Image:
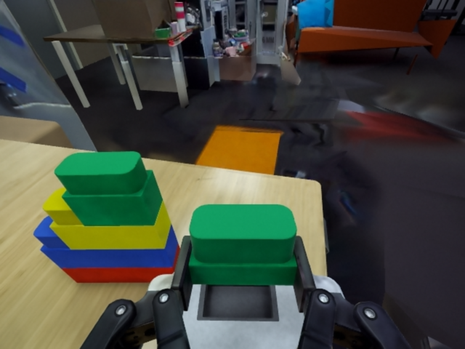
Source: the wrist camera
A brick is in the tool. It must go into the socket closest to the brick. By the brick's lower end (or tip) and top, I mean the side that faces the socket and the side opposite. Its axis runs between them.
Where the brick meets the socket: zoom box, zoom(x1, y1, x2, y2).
zoom(160, 129, 380, 349)
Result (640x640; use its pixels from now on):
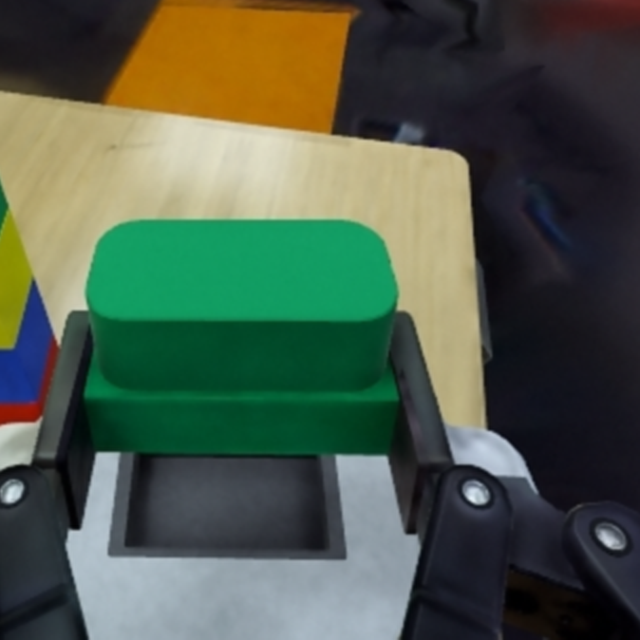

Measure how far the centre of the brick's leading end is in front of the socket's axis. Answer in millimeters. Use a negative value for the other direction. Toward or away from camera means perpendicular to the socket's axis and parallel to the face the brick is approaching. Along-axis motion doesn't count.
11.7

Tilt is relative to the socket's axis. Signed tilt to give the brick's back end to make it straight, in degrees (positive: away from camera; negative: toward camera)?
-9°

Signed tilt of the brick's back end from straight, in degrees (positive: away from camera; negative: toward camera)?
+9°

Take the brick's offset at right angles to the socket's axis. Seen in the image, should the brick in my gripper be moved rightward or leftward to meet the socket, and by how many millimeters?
Leftward, 4.6 mm

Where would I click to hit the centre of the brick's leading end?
(240, 390)

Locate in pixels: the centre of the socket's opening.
(226, 491)

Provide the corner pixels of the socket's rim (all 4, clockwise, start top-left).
(135, 440), (319, 441), (330, 550), (123, 547)

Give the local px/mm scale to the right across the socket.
3.0

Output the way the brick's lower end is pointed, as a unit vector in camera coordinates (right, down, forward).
[0.03, 0.84, 0.54]

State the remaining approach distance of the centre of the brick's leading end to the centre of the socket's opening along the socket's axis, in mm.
92.6 mm

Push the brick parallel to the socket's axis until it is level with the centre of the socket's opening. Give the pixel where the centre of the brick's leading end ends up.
(241, 530)
